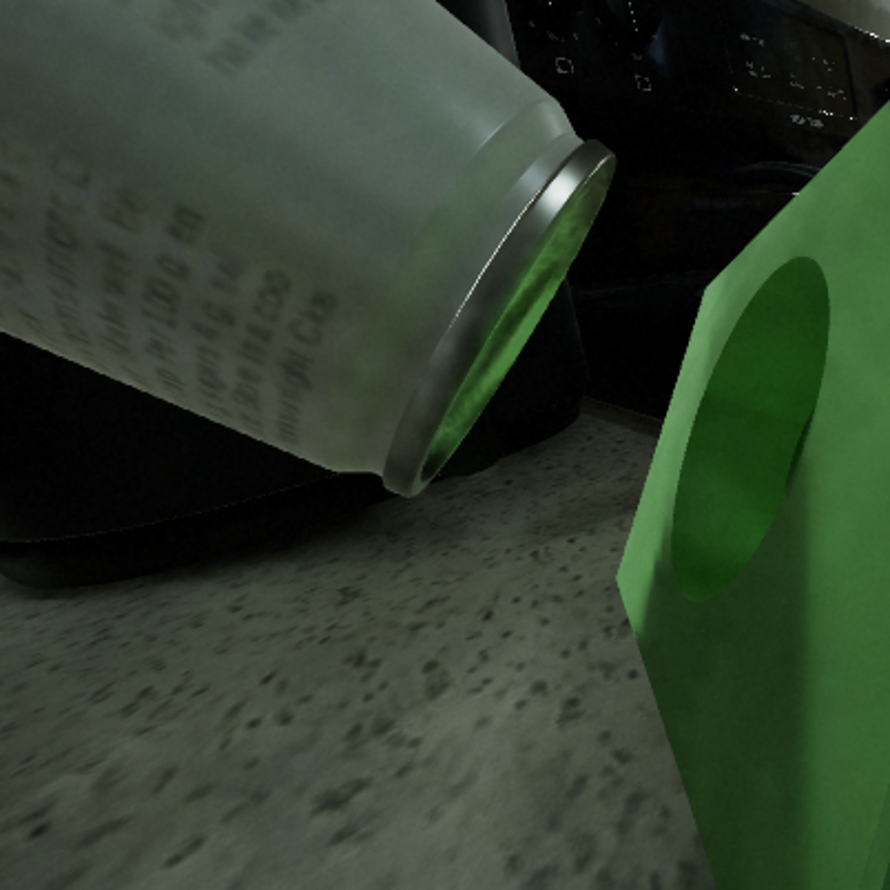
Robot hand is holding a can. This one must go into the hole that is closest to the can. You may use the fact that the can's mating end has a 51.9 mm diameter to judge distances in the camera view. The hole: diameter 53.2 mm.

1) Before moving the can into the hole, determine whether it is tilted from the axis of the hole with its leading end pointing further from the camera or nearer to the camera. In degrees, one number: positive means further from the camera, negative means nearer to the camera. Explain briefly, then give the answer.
If it were straight, the can would be seen about 97° from end-on
It's seen about 94° from end-on
Its rear end leans 97 - 94 = 3° nearer to the camera, so its leading end points further from the camera
=> 3
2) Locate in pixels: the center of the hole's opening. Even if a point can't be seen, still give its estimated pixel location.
(732, 427)
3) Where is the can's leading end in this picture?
(519, 330)
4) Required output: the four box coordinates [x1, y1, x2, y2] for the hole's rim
[671, 257, 829, 601]
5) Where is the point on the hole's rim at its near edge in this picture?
(800, 456)
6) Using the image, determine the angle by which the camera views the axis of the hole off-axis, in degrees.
73°
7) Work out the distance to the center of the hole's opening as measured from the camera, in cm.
7.8 cm
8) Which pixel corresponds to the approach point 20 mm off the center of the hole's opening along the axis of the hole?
(604, 383)
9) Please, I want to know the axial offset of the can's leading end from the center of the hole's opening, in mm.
32.4 mm
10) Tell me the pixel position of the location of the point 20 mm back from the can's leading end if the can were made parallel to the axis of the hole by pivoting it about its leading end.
(346, 269)
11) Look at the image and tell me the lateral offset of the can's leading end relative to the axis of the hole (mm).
3.4 mm
